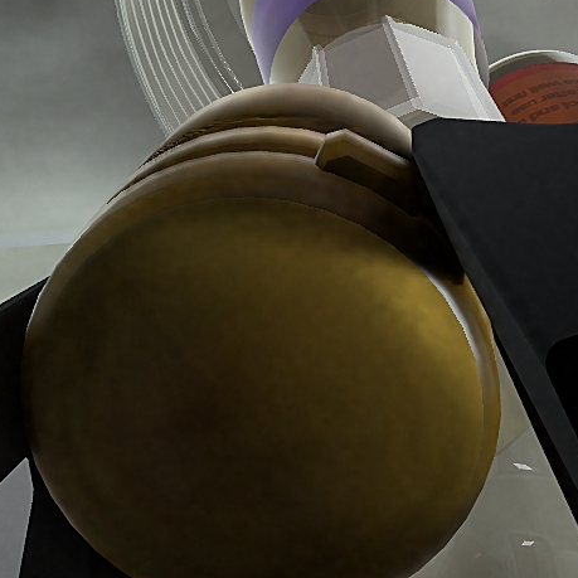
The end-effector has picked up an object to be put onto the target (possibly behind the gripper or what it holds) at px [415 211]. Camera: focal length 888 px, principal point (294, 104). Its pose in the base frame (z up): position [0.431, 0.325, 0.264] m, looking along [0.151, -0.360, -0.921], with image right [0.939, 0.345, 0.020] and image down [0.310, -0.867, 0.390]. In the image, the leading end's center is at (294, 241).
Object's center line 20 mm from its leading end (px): (273, 328)
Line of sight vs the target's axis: 31°
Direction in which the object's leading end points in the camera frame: [0.09, -0.20, 0.98]
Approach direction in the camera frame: [-0.02, -0.39, 0.92]

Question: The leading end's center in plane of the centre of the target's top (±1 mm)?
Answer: No

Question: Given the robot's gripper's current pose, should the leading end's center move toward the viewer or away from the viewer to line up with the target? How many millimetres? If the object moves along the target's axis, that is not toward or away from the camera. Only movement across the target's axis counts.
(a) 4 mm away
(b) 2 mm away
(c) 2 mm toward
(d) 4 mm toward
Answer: a

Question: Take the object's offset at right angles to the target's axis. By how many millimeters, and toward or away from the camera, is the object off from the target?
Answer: 4 mm toward the camera.

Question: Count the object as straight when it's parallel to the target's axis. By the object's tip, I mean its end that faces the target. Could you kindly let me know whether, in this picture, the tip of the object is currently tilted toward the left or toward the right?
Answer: The tip is tilted toward the right.

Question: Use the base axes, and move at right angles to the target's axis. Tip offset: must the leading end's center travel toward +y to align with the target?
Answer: Yes

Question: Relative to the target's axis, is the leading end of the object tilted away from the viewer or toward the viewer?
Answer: Away

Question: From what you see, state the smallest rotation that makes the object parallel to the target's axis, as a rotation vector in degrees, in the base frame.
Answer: [8, 10, 0]

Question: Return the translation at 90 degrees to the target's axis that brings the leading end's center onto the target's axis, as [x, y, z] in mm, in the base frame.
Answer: [14.0, 2.9, 0.0]

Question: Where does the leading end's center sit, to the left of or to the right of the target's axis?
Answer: Left

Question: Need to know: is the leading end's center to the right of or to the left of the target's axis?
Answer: Left
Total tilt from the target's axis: 13°
